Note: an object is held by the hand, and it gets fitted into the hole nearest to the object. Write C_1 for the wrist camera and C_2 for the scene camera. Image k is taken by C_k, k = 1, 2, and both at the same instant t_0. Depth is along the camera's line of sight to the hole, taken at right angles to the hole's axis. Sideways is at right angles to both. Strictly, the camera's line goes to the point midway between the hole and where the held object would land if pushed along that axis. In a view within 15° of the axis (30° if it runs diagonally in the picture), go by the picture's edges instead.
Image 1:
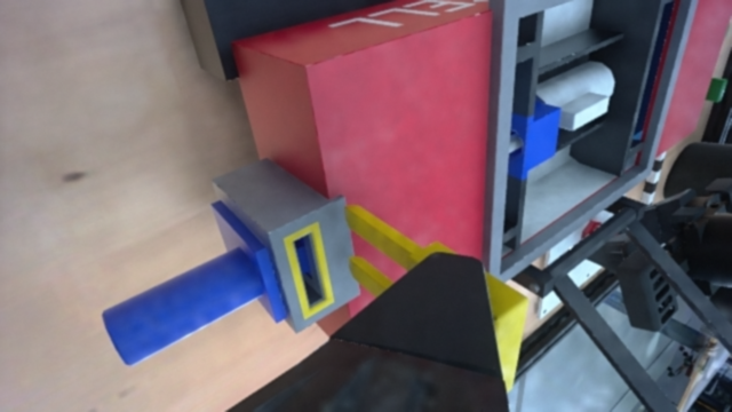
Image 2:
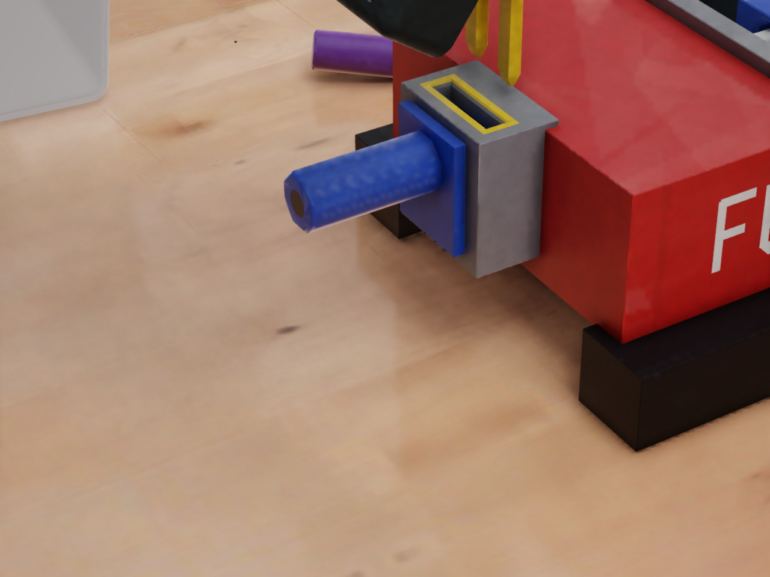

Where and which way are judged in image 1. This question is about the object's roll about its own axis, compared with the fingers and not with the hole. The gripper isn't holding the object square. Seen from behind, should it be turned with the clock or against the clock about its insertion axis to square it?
It should be turned against the clock.
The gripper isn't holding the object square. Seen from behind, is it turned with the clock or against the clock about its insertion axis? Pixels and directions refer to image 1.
It's turned with the clock.
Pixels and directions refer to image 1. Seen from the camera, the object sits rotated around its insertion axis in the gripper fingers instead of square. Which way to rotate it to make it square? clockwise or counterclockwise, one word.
counterclockwise
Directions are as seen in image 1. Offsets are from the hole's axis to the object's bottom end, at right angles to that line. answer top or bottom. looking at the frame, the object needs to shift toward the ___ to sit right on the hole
bottom
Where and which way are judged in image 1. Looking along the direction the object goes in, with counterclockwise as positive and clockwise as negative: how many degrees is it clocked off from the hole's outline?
-4°
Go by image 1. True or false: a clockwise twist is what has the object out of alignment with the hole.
True
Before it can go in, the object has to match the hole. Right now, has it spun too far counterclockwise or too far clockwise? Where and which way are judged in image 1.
clockwise
